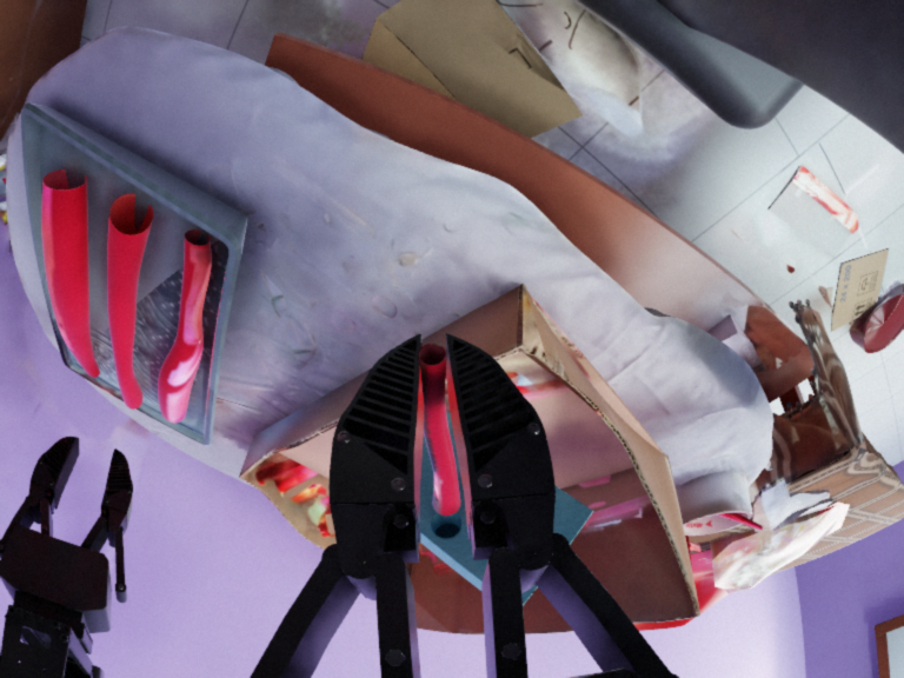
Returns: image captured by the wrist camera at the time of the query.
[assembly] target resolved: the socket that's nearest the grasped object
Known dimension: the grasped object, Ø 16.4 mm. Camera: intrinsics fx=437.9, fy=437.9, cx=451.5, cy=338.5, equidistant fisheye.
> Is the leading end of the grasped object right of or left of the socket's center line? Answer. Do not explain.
right
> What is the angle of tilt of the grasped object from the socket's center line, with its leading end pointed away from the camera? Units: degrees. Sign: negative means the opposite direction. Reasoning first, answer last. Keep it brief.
Leading end at [446, 502]
50 mm back along its center line: [442, 466]
If it were straight, that would be at [441, 466]
The difference has a component of 0.6 px closer to the camera
At about 1.85 px/mm, that's 0.6 / 1.85 = 0.3 mm
Its back end leans asin(0.3 / 50) = 0° that way
Answer: 0
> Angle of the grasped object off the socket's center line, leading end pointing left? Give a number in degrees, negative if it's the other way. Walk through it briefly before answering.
Leading end at [446, 502]
50 mm back along its center line: [442, 466]
If it were straight, that would be at [441, 466]
The difference has a component of 0.7 px right
At about 2.09 px/mm, that's 0.7 / 2.09 = 0.3 mm
Its back end leans asin(0.3 / 50) = 0° that way
Answer: 0
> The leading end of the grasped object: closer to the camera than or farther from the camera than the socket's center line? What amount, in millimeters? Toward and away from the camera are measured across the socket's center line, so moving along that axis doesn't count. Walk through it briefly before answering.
Leading end at [446, 502], socket at [446, 523]
Gap along the axis ≈ 10.7 mm
Pushed straight in, it lands at [447, 509]
Its miss has a component of 14.5 px farther from the camera
Scale that way ≈ 1.55 px/mm
Offset = 14.5 / 1.55 = 9.4 mm
Answer: 9.4 mm farther
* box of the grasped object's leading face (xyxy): [432, 490, 460, 515]
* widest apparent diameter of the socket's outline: 31 px
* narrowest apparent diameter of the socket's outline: 28 px
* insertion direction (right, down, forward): [0.04, 0.67, 0.74]
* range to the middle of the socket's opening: 26.6 cm
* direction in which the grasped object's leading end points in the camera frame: [0.03, 0.67, 0.74]
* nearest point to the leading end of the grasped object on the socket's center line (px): [445, 518]
